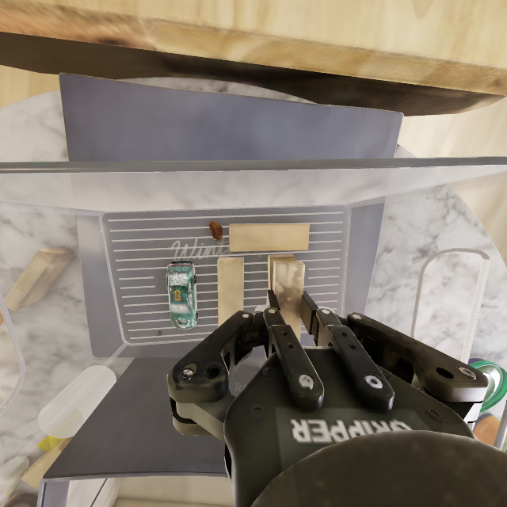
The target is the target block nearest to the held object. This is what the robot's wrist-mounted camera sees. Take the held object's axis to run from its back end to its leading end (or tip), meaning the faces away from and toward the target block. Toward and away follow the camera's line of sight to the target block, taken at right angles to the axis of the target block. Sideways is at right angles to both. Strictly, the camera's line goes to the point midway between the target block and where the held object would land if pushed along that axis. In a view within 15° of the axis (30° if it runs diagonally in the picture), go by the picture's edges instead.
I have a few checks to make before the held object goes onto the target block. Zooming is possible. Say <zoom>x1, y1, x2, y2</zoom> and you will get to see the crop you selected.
<zoom>220, 230, 350, 360</zoom>
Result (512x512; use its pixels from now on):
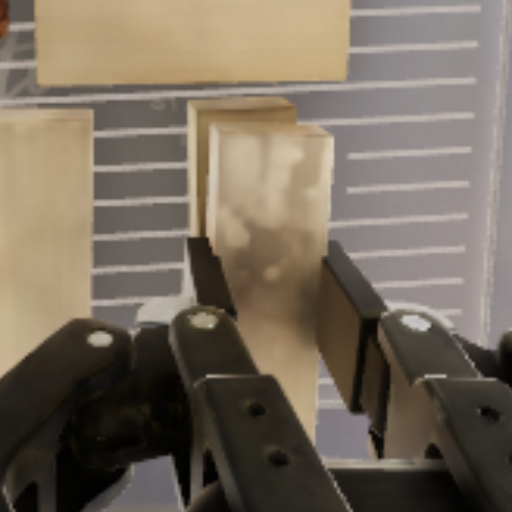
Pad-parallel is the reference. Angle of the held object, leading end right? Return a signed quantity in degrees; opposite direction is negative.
0
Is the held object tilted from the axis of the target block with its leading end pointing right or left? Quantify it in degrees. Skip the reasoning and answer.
right, 1 degree
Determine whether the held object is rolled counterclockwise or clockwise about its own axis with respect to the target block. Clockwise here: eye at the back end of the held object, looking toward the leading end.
clockwise
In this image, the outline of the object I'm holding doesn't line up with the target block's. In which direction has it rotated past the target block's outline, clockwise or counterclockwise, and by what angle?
Clockwise, 4°.
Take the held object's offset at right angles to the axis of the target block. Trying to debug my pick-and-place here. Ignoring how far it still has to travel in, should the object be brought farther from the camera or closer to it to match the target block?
Closer
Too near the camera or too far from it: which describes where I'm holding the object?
Too far from it.
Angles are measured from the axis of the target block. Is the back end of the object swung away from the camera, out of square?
No
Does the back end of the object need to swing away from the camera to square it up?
Yes
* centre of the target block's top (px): [247, 253]
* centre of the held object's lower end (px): [255, 273]
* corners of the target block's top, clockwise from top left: [193, 110], [299, 105], [296, 385], [198, 391]
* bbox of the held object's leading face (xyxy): [198, 121, 315, 416]
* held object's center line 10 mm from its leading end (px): [264, 290]
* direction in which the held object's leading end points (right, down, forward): [-0.02, -0.13, 0.99]
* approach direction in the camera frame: [-0.06, -0.19, 0.98]
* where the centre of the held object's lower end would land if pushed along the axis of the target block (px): [249, 262]
